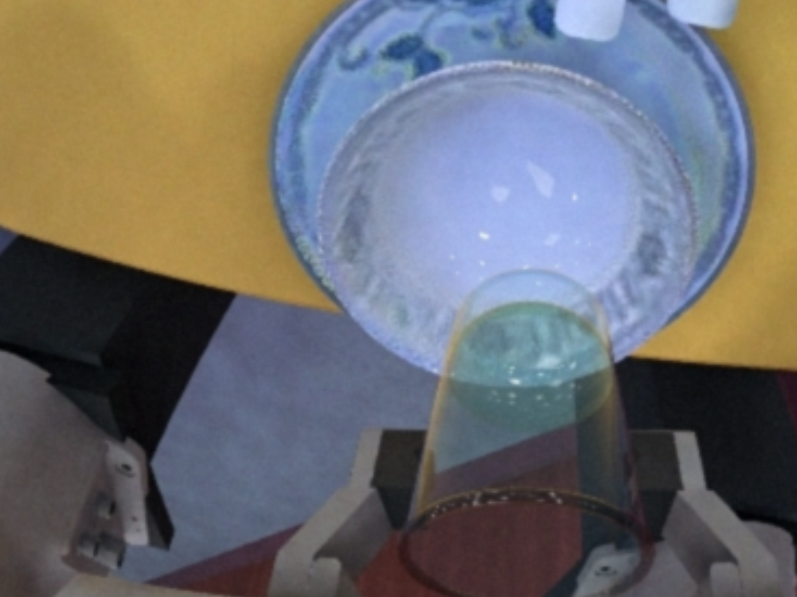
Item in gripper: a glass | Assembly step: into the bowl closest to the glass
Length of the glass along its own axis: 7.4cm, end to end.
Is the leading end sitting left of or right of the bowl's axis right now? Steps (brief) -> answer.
Leading end at [531, 324], bowl at [505, 253]
Gap along the axis ≈ 18.8 mm
Pushed straight in, it lands at [531, 285]
Its miss has a component of 27.7 px right
Scale that way ≈ 3.38 px/mm
Offset = 27.7 / 3.38 = 8.2 mm
Answer: right
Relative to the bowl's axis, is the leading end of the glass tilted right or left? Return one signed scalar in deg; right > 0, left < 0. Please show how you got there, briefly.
Leading end at [531, 324]
50 mm back along its center line: [527, 471]
If it were straight, that would be at [529, 472]
The difference has a component of 1.9 px left
At about 4.55 px/mm, that's 1.9 / 4.55 = 0.4 mm
Its back end leans asin(0.4 / 50) = 0° that way
Answer: 0
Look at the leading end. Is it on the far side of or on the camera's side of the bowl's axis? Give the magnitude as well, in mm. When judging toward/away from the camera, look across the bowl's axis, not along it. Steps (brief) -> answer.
Leading end at [531, 324], bowl at [505, 253]
Gap along the axis ≈ 18.8 mm
Pushed straight in, it lands at [531, 285]
Its miss has a component of 30.1 px away from the camera
Scale that way ≈ 2.74 px/mm
Offset = 30.1 / 2.74 = 11.0 mm
Answer: far side, 11.0 mm
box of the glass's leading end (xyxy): [460, 265, 602, 374]
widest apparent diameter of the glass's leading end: 143 px
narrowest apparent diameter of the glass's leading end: 109 px
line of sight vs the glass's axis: 40°
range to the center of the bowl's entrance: 16.8 cm
